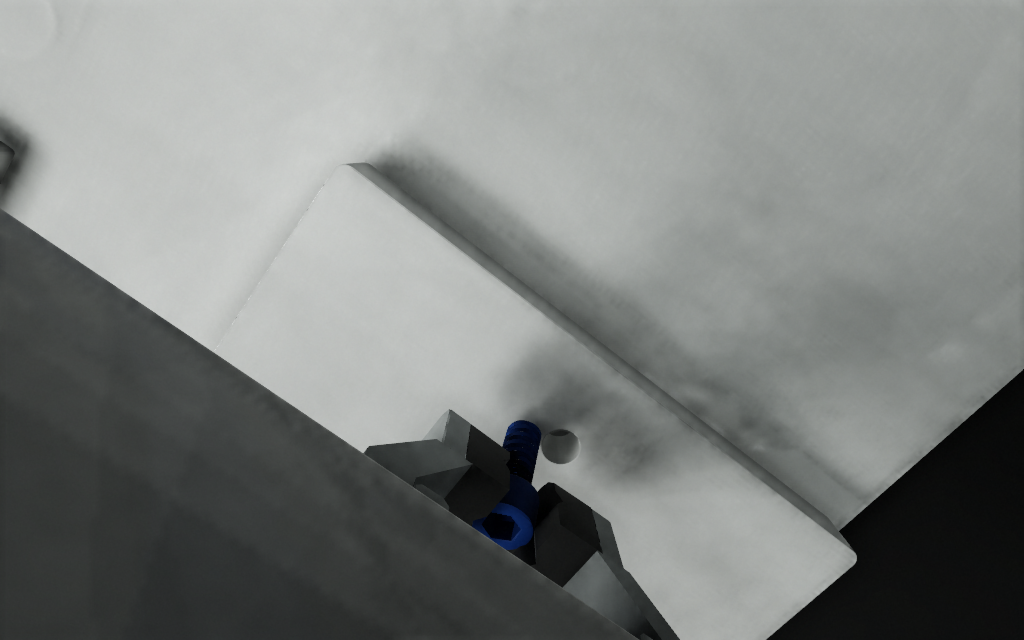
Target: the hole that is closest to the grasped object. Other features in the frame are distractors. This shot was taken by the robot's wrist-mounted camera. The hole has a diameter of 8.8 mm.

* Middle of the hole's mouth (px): (560, 447)
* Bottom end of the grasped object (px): (524, 432)
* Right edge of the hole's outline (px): (580, 447)
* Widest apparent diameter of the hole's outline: 38 px
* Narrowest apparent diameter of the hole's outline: 34 px
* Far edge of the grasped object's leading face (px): (525, 446)
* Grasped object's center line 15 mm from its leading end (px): (512, 478)
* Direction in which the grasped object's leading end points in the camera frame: [0.17, -0.46, 0.87]
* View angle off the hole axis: 29 degrees
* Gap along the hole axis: 2 mm
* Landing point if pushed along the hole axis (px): (524, 428)

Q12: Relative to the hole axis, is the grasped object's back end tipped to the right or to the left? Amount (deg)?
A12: 8 degrees left

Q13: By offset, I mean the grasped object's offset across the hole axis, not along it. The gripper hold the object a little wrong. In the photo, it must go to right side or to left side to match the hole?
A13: Right side

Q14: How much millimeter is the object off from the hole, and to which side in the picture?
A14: 8 mm to the left

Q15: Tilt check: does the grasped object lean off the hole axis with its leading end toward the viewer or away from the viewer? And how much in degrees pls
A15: 11 degrees toward

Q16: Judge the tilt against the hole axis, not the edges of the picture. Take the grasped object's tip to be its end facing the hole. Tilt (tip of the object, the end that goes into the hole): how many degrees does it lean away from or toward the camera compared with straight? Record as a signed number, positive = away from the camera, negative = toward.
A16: -11°

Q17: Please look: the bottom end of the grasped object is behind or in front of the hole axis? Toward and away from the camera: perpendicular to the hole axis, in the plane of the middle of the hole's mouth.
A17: In front

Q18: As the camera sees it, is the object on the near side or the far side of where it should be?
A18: the near side
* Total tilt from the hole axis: 14 degrees
